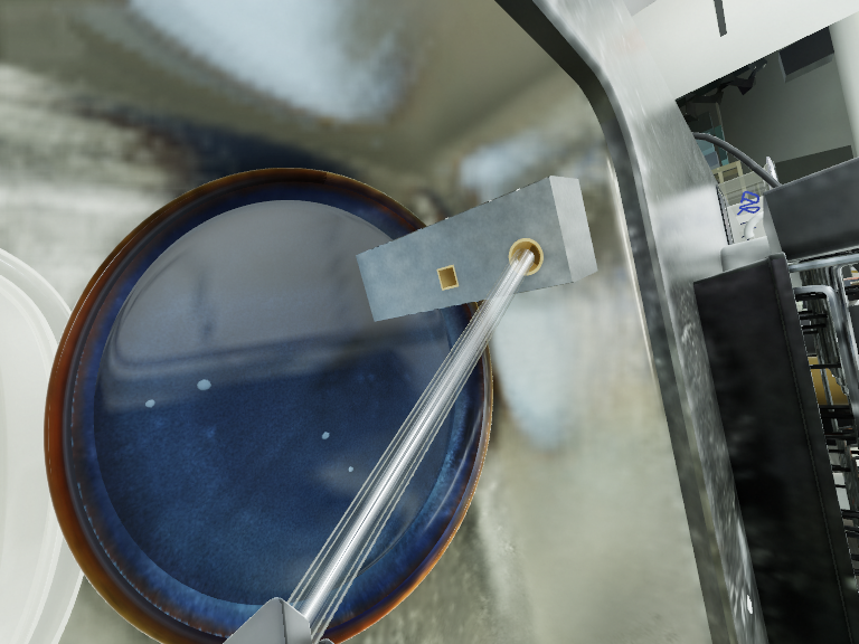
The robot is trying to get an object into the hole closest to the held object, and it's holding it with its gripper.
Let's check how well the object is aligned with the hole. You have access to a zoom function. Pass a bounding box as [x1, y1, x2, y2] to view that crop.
[470, 190, 590, 310]
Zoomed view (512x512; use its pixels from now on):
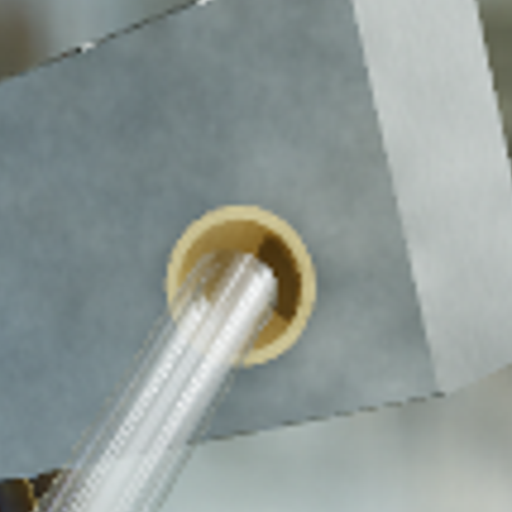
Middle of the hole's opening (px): (238, 286)
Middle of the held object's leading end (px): (233, 288)
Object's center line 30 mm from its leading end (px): (114, 483)
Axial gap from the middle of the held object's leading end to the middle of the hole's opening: 1.9 mm

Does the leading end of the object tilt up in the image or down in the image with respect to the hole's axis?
Up

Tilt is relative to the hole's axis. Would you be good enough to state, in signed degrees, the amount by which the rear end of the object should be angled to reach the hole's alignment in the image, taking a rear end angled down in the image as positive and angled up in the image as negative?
-24°

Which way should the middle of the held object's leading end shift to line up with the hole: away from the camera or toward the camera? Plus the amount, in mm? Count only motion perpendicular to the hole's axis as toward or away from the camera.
Away, 0.4 mm
